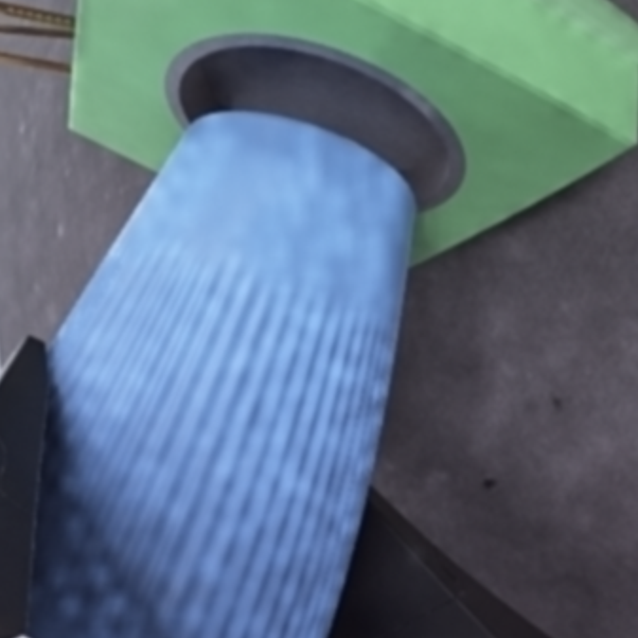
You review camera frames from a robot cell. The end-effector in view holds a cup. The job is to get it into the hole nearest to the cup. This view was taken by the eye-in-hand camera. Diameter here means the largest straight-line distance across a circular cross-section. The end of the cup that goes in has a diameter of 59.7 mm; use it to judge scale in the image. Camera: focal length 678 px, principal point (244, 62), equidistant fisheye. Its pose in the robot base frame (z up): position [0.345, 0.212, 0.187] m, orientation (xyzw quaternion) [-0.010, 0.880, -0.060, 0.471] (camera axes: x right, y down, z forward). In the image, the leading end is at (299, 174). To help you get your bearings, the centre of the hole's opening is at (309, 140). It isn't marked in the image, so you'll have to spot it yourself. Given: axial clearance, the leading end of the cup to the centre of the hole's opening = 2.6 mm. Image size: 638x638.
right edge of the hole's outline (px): (440, 188)
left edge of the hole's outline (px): (178, 91)
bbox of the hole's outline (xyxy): [179, 46, 449, 210]
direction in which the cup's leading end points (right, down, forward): [0.35, -0.80, 0.50]
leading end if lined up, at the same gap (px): (305, 150)
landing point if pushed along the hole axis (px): (303, 165)
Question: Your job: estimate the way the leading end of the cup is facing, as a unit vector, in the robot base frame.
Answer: [0.19, -0.86, -0.47]
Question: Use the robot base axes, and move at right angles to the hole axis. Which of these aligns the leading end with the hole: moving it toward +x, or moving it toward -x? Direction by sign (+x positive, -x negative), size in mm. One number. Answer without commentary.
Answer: -9.3
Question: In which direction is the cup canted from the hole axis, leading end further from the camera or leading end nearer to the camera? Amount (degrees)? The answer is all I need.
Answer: 3 degrees nearer
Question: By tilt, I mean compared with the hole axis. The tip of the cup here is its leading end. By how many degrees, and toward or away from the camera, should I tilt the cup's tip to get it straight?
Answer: 3 degrees, away from the camera.
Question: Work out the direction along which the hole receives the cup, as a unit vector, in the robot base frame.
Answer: [0.22, -0.83, -0.50]
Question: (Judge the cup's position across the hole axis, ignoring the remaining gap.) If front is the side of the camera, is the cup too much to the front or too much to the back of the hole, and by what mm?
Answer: Too much to the back, 12.8 mm.
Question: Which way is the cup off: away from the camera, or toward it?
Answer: away
